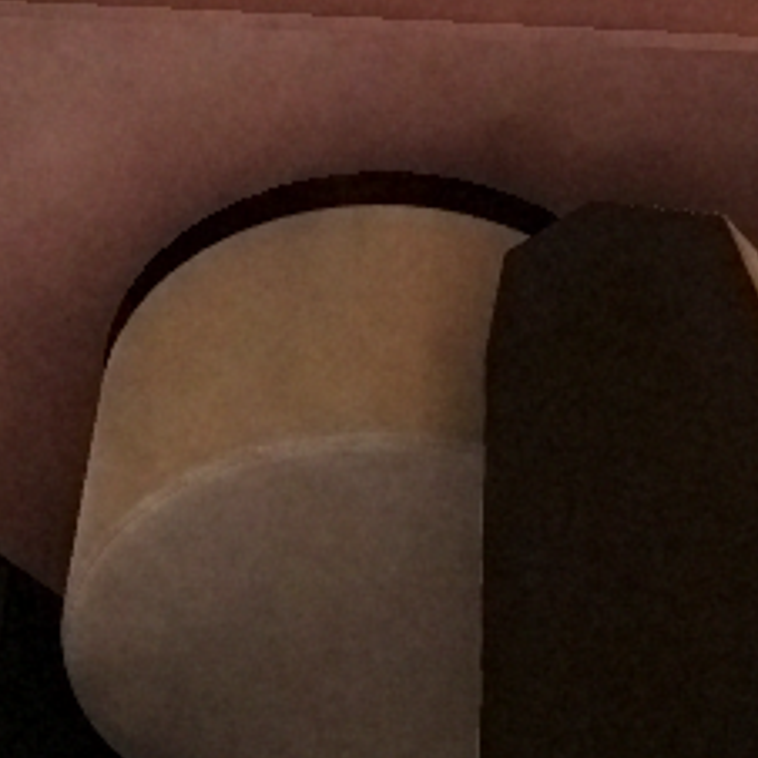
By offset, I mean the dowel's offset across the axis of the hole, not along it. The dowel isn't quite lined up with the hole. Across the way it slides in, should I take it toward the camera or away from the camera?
away
